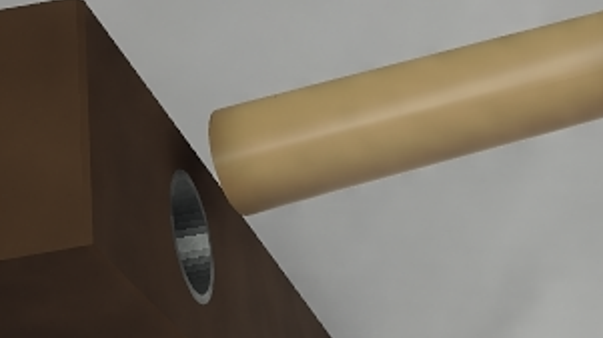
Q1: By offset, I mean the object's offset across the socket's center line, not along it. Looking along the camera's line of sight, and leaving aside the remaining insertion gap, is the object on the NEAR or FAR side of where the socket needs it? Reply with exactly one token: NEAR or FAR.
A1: FAR
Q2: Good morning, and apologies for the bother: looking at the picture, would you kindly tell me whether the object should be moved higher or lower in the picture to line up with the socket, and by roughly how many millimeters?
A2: Lower, by 8 mm
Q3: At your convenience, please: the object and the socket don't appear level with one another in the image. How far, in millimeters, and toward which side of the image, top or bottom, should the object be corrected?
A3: Toward the bottom, 8 mm
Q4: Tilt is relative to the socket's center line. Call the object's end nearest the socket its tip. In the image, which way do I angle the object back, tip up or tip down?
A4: Tip up
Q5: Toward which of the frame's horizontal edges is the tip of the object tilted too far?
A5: Toward the bottom edge
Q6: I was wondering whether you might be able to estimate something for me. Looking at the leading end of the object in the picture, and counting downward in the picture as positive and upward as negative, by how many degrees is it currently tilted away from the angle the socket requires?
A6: +5°
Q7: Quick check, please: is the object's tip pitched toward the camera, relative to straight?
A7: No
